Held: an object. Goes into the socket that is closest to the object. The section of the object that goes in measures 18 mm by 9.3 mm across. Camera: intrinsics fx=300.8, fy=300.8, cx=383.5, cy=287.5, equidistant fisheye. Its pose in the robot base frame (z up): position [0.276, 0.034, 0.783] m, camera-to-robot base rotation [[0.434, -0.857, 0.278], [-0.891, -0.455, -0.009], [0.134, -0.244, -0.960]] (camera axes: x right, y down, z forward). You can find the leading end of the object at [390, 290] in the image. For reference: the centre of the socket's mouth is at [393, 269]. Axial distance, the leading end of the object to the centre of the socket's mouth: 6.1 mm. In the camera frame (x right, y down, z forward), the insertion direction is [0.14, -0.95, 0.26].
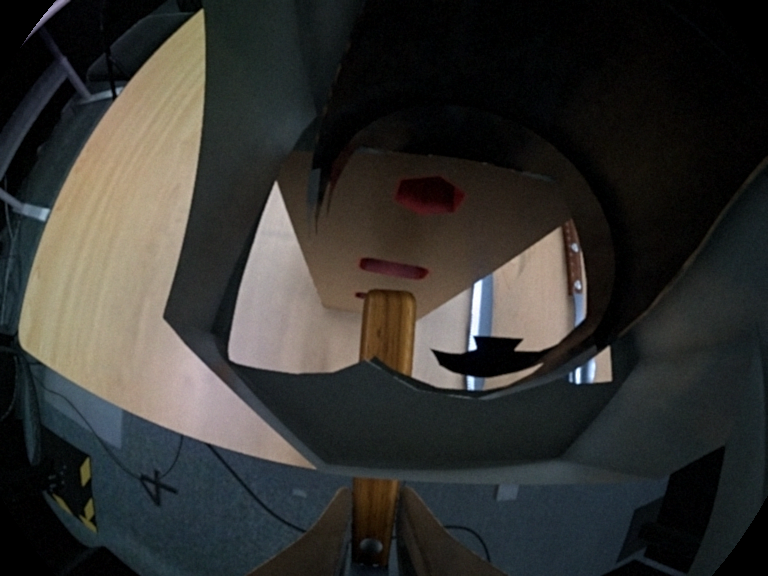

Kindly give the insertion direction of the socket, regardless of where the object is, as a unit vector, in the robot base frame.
[0.95, 0.30, 0.00]

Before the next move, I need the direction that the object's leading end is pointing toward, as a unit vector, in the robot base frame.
[0.93, 0.36, -0.04]

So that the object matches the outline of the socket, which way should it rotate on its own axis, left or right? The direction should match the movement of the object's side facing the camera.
right

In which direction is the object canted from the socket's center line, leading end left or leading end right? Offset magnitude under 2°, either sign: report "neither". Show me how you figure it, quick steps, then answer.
Leading end at [390, 290]
50 mm back along its center line: [380, 437]
If it were straight, that would be at [369, 435]
The difference has a component of 10.9 px right
At about 3.06 px/mm, that's 10.9 / 3.06 = 3.6 mm
Its tail end leans asin(3.6 / 50) = 4° that way, so its leading end points left
So: left

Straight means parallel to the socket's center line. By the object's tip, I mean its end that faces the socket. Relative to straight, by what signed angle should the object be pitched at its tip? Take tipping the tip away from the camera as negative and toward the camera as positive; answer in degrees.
+2°

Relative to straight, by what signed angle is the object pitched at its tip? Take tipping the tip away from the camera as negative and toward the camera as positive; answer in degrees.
-2°

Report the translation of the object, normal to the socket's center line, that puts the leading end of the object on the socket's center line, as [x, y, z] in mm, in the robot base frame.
[-0.2, 0.8, 4.8]

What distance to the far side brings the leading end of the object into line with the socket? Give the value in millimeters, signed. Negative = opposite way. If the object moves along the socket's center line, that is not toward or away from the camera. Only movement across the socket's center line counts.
-4.8

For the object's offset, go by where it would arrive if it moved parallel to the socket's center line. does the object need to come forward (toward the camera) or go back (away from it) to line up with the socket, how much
forward, 4.8 mm

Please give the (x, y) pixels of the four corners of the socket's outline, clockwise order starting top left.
[360, 255], [432, 269], [421, 281], [358, 269]

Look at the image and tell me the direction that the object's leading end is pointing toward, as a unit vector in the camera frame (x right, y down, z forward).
[0.07, -0.95, 0.30]

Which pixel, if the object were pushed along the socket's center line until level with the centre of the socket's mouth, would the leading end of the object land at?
[393, 273]
